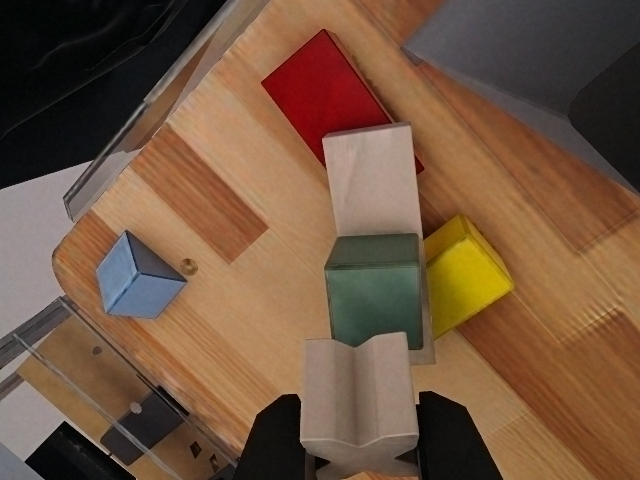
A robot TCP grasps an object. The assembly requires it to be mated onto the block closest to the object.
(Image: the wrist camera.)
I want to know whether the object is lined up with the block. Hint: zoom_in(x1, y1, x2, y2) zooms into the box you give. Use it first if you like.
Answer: zoom_in(210, 150, 540, 480)
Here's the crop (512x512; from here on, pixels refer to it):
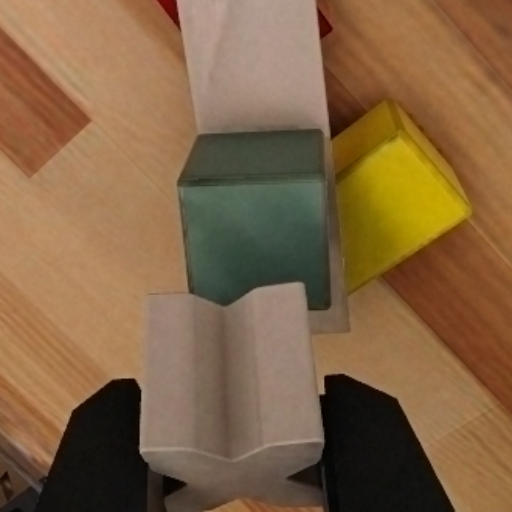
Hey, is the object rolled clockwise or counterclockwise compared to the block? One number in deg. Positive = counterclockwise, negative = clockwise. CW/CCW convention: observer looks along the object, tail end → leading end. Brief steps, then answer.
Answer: Across its leading end, its midline runs from x=156, y=333 to x=306, y=322
Matched to the block, that would run from x=156, y=333 to x=306, y=323
So it's rolled about 0°
=> 0
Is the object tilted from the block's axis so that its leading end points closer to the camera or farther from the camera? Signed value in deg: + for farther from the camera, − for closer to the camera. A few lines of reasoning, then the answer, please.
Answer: Leading end at x=230, y=328
20 mm back along its center line: x=236, y=450
If it were straight, that would be at x=218, y=407
The difference has a component of 50.4 px farther from the camera
At about 5.73 px/mm, that's 50.4 / 5.73 = 8.8 mm
Its tail end leans asin(8.8 / 20) = 26° that way, so its leading end points closer to the camera
=> -26
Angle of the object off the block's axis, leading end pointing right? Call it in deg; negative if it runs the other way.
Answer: -10
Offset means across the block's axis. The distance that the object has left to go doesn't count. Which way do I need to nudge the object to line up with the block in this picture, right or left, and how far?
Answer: Right, 2.2 mm
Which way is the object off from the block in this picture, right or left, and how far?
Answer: Left, 2.2 mm
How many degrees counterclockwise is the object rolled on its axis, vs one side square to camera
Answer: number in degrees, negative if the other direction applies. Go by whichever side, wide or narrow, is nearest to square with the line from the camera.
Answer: +4
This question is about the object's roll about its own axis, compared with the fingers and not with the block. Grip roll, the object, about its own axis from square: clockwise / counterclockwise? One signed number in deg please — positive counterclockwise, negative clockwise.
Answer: 0
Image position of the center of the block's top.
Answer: x=254, y=247
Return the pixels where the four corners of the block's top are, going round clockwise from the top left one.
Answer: x=174, y=179, x=326, y=174, x=332, y=313, x=189, y=314
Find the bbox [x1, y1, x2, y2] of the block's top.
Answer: [174, 174, 332, 314]
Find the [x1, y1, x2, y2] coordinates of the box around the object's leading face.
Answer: [143, 280, 308, 368]
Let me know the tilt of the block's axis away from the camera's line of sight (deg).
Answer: 27 deg
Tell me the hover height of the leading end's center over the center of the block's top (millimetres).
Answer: 29.0 mm
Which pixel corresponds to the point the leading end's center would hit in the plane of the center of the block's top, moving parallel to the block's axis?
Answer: x=243, y=247
